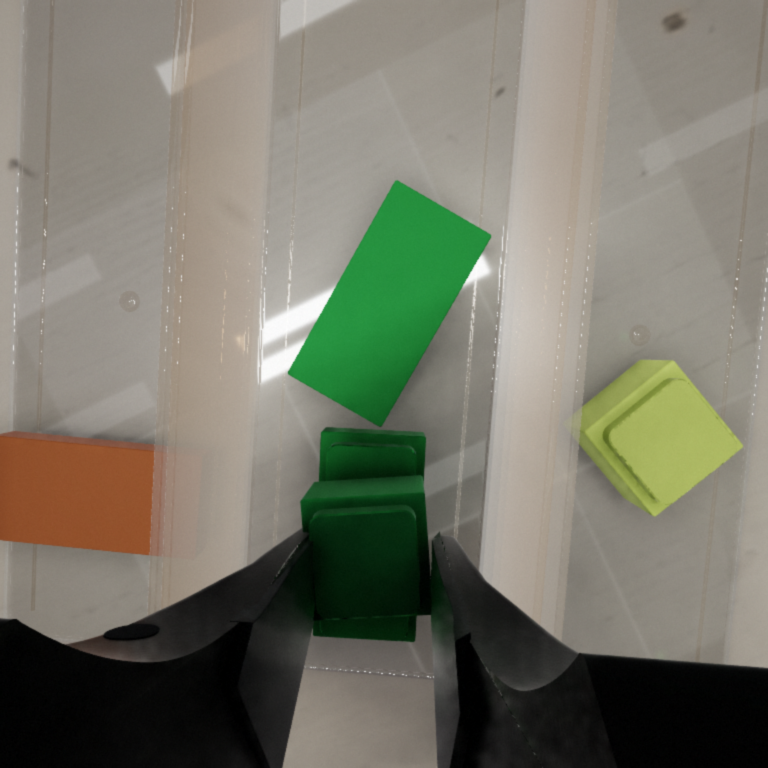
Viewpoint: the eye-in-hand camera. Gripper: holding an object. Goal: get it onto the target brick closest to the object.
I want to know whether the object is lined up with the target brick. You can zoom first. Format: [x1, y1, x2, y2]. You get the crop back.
[130, 358, 540, 768]
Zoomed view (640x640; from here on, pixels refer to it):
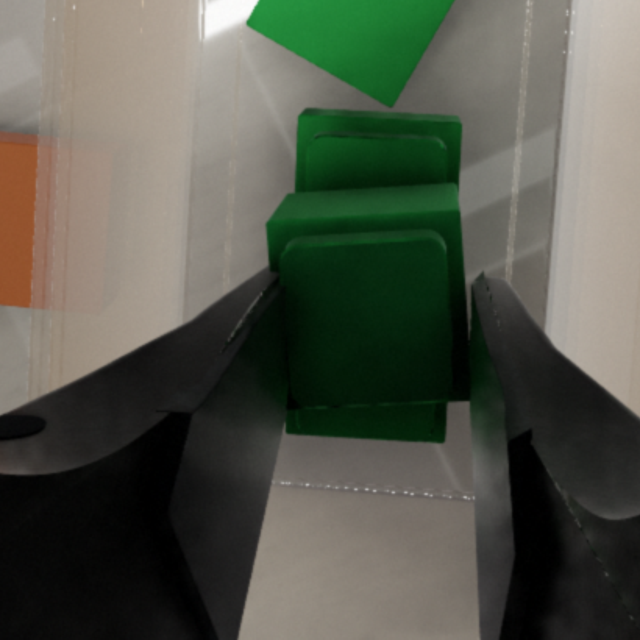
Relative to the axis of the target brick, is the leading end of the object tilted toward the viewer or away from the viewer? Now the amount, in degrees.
0.0 degrees
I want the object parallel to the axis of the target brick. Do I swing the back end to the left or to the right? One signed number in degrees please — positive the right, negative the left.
1.2
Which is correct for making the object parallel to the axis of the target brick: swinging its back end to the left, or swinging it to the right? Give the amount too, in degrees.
Right, 1.2 degrees
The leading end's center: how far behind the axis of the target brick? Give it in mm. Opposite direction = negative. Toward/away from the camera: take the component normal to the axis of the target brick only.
-4.3
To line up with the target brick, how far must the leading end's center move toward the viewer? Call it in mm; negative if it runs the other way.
-4.3
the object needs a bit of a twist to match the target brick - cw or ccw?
cw
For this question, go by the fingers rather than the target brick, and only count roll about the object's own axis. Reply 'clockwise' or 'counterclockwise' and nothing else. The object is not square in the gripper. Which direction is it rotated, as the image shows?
counterclockwise
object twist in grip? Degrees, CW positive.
-6.3°
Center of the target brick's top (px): (370, 290)
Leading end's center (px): (377, 271)
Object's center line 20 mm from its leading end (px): (368, 314)
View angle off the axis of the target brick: 21.0 degrees
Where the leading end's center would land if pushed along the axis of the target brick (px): (377, 269)
